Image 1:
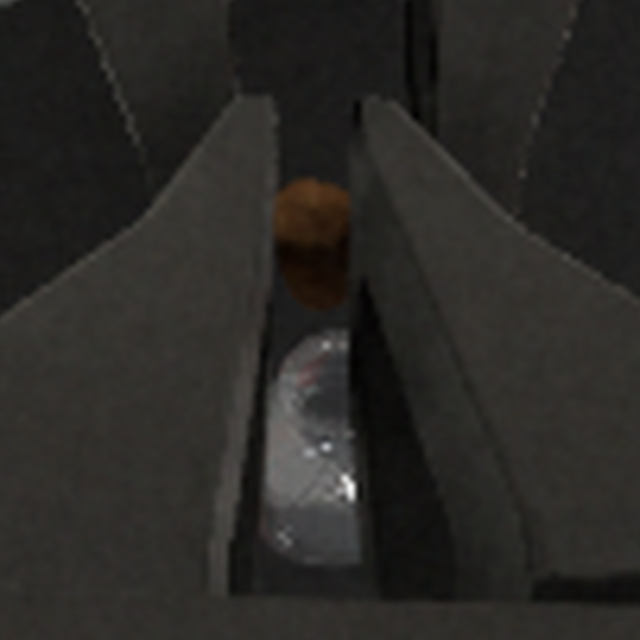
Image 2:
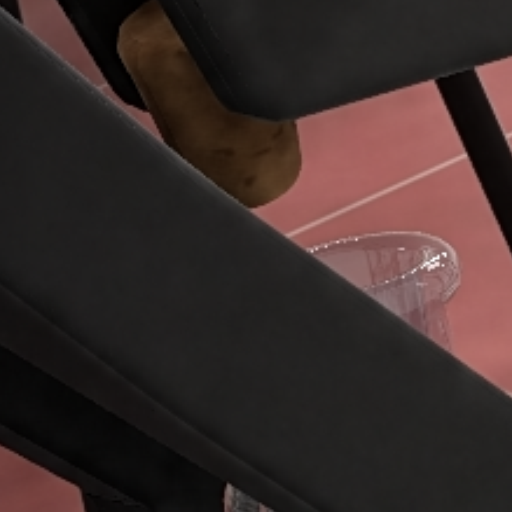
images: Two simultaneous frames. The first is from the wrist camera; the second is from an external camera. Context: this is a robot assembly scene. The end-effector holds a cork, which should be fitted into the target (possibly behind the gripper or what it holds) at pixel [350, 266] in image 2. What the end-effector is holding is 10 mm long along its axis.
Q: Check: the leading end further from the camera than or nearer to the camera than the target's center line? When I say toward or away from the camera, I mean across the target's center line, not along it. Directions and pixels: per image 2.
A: nearer
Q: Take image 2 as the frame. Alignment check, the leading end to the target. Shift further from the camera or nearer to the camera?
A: further
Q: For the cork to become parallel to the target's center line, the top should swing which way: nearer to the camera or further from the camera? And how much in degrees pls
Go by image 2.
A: further, 10°
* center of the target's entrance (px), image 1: [340, 381]
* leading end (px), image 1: [323, 290]
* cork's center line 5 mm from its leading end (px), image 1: [315, 251]
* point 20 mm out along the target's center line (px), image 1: [341, 247]
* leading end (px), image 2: [249, 191]
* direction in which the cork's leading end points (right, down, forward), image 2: [0.21, 0.83, 0.51]
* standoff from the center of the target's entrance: 5.9 mm
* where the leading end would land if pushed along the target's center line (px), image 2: [279, 309]
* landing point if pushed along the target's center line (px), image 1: [324, 328]
